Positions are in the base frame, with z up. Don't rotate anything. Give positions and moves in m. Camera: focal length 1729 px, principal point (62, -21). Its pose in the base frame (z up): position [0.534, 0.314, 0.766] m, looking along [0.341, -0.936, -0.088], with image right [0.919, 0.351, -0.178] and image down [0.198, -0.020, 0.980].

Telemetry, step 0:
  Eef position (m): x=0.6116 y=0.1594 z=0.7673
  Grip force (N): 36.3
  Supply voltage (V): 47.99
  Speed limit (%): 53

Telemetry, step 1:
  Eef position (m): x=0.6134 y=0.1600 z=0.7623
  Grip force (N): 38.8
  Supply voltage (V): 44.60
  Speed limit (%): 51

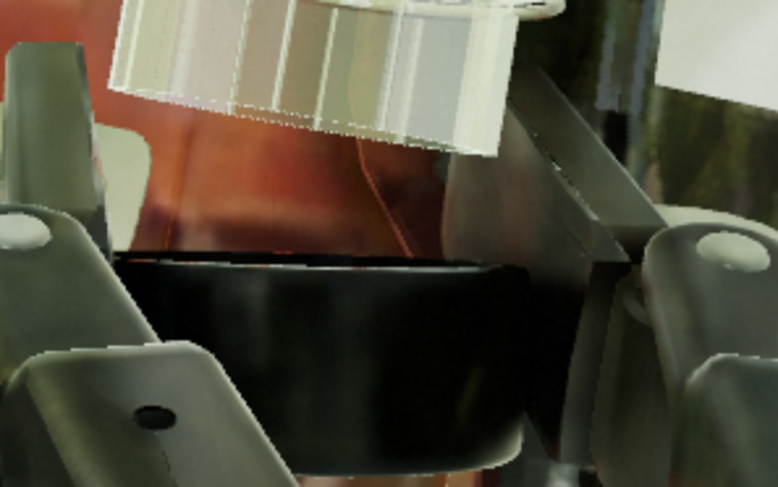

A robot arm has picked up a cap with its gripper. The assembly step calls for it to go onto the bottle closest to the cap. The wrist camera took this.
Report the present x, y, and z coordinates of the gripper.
x=0.6134 y=0.1600 z=0.7623
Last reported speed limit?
51%
